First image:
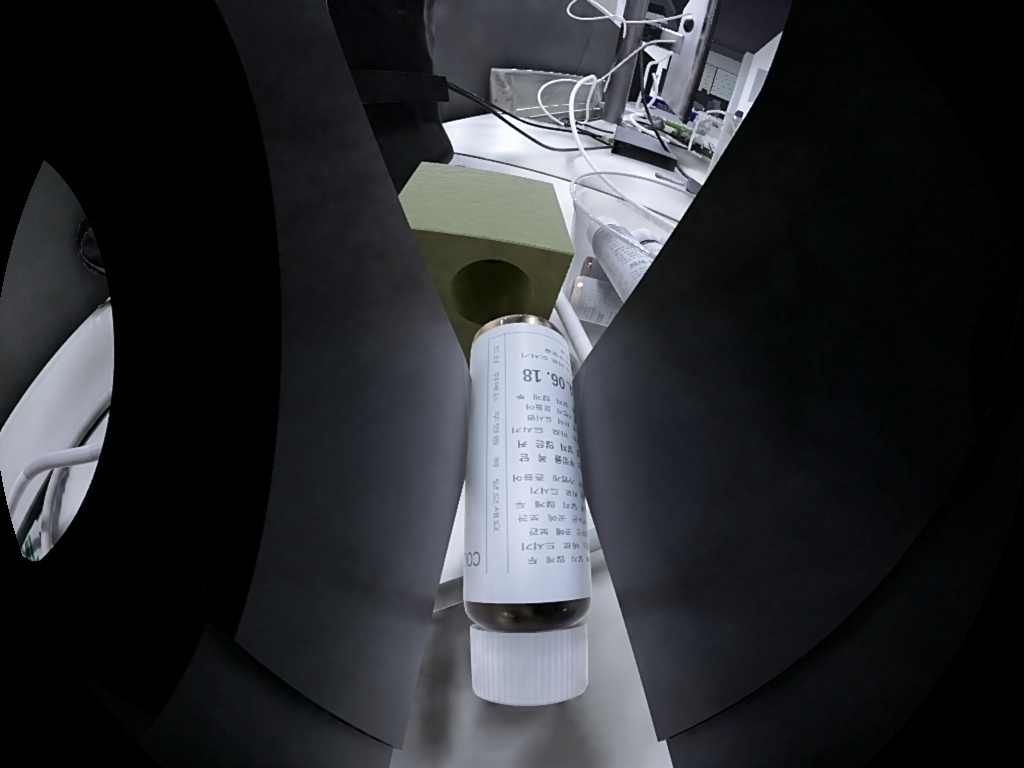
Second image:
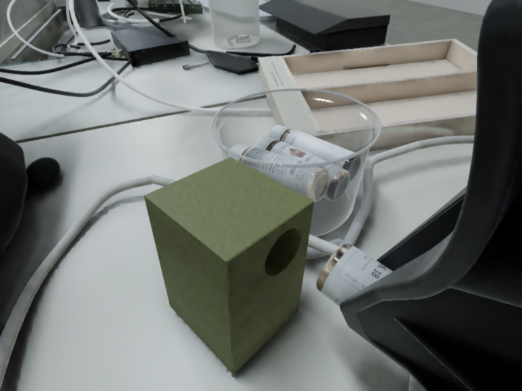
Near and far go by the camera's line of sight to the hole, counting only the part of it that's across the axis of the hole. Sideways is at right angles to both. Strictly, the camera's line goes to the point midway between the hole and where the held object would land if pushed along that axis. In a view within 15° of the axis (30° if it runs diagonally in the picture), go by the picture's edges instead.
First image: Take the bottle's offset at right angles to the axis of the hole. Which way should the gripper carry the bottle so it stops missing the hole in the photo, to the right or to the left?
It should carry it to the left.
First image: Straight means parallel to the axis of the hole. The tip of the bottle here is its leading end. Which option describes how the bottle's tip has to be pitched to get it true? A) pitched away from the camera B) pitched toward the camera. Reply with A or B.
A
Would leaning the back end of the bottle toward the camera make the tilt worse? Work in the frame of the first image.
No
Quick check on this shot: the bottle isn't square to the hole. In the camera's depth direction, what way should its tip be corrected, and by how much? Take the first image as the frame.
Away from the camera, 7°
